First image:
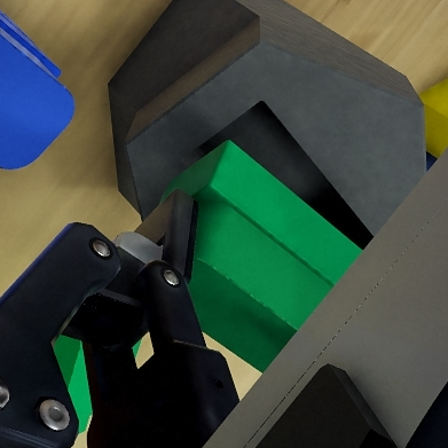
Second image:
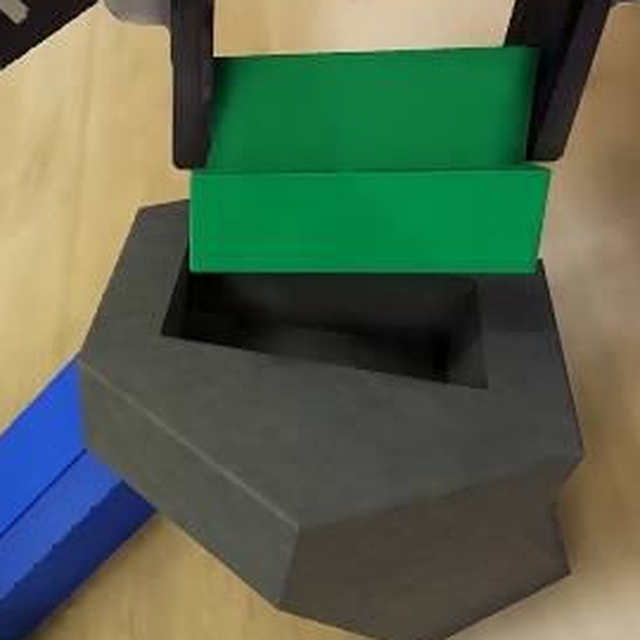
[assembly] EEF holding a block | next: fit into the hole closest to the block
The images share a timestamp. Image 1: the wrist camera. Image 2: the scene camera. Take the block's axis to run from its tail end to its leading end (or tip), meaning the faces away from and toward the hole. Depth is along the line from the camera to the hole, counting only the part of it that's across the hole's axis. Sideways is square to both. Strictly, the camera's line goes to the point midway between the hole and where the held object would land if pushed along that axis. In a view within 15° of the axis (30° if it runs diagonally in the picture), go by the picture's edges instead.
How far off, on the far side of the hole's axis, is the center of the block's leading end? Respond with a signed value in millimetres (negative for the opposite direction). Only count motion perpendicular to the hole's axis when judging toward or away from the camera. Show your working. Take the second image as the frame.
The second image: leading end at (344, 252), hole at (321, 306)
The first image: leading end at (272, 221), hole at (282, 202)
Let g be the gap along the axis, d the offset away from the second image's camera, and s the offset to the right in the second image
s ≈ 2.1 mm
In the second image it looks 12.0 mm out along the axis: 0.74 g + 0.67 d - 0.01 s = 12.0
In the first image it looks -3.7 mm across the axis (right is positive): -0.88 d - 0.47 s = -3.7
Solving: g = 13.5 mm, d = 3.1 mm
So: 3.1
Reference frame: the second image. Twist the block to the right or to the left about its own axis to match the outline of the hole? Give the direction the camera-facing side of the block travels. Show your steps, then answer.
Across its leading end, its midline runs from (192, 252) to (505, 252)
Matched to the hole, that would run from (194, 247) to (512, 258)
So it's rolled about 8° to the right
So: Left
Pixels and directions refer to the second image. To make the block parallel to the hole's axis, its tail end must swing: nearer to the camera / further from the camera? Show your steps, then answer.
If it were straight, the block would be seen about 52° from end-on
It's seen about 76° from end-on
Its tail end leans 76 - 52 = 24° further from the camera, so its leading end points nearer to the camera
So: Nearer
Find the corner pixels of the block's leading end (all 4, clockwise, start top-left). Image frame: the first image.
(168, 182), (228, 138), (375, 260), (308, 290)
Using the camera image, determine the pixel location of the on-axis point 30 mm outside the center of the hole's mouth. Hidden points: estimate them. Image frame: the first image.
(286, 248)
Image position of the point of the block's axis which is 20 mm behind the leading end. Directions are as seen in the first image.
(256, 270)
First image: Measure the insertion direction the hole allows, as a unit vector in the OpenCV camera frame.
[0.00, -0.44, 0.90]
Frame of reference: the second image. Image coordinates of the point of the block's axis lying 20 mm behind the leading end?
(351, 155)
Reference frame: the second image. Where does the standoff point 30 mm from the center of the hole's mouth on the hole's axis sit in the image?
(346, 193)
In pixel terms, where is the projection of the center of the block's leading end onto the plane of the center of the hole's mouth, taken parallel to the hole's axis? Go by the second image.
(333, 299)
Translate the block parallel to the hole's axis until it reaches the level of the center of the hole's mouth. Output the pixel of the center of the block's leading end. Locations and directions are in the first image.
(271, 202)
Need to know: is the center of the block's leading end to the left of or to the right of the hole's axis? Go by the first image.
Left
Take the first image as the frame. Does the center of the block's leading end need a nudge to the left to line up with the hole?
No
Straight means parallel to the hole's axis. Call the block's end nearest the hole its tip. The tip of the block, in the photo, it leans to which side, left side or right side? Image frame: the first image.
right
